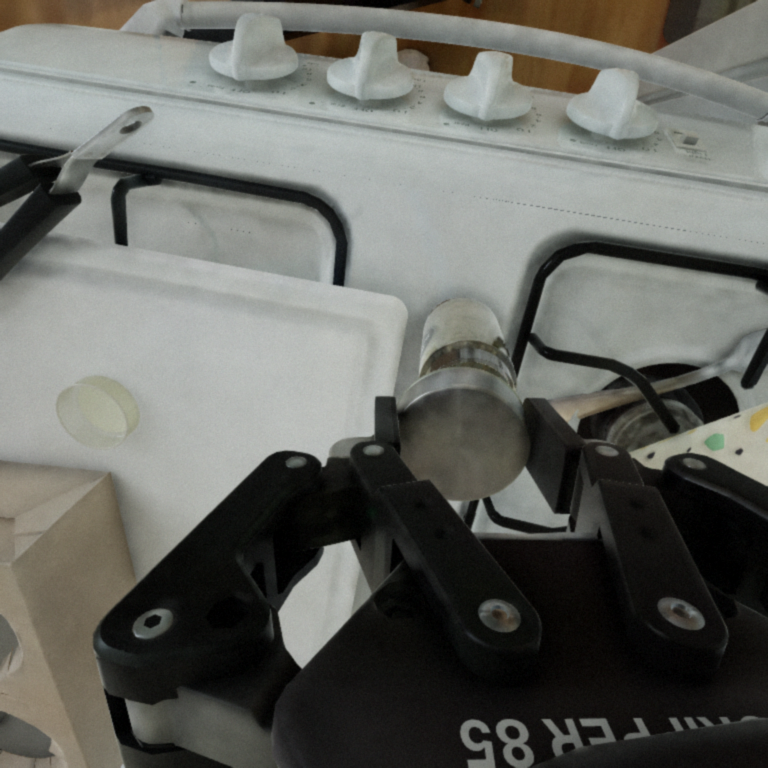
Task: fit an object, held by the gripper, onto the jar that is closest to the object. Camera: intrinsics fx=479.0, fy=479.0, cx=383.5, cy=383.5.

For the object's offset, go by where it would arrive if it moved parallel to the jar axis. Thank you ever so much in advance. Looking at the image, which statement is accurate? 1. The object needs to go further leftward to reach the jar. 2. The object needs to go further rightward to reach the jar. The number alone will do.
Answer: 2
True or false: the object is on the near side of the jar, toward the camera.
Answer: True
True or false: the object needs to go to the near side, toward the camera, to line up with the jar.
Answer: False
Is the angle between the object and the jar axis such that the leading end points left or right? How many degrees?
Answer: right, 1°
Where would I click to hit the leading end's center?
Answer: (458, 425)
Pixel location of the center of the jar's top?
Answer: (468, 401)
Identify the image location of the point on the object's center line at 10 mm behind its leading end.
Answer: (459, 441)
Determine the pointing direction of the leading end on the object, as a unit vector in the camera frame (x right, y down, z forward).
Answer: [0.12, -0.44, 0.89]
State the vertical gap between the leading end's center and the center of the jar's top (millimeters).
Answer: 32.2 mm
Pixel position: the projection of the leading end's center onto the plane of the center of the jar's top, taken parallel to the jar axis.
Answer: (455, 386)
